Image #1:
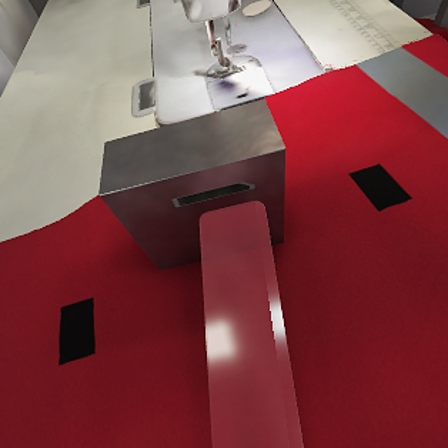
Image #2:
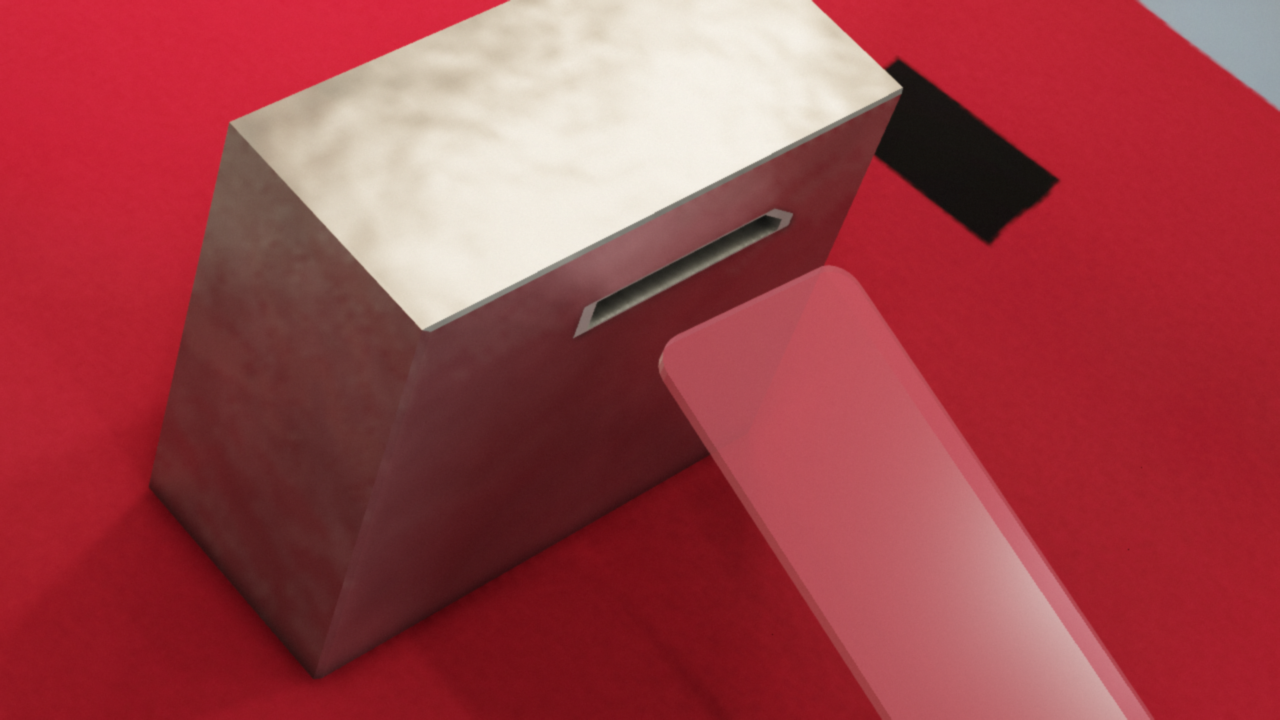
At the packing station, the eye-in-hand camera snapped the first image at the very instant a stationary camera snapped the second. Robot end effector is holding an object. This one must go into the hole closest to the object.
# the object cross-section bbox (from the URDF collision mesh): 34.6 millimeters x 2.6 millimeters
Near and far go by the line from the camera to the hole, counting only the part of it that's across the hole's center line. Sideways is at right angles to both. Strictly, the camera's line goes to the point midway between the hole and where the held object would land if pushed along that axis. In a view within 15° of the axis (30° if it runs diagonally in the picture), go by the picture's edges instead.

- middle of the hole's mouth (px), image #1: (213, 193)
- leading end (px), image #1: (230, 207)
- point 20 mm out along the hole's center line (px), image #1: (219, 224)
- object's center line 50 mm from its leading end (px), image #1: (240, 303)
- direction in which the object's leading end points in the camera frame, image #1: [-0.07, -0.93, 0.37]
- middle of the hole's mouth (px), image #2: (689, 264)
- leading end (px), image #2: (748, 304)
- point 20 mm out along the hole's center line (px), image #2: (784, 360)
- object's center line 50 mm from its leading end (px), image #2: (939, 594)
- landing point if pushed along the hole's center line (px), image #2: (715, 270)
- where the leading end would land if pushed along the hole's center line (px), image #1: (228, 197)

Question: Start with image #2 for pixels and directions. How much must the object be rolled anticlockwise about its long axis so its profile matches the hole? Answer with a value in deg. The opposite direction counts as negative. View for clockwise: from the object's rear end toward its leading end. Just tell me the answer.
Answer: -9.1

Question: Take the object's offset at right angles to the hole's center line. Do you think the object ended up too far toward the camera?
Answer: No

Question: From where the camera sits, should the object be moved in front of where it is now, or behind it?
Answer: in front

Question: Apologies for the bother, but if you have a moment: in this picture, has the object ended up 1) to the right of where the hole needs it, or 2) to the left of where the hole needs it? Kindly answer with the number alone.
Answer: 1

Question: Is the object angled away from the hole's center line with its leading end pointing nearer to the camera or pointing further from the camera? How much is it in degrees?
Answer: nearer, 4.1°

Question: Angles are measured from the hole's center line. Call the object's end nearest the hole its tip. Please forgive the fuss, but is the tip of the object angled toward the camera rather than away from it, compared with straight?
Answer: Yes

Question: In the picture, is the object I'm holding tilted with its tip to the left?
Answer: No

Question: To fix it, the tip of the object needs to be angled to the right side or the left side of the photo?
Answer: It needs to be angled to the left side.

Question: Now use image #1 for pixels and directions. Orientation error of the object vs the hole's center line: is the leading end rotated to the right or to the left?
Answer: right

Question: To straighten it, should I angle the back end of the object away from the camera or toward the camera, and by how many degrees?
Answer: Toward the camera, 10.2 degrees

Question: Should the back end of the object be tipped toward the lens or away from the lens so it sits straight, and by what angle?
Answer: Toward the lens, 10.2°
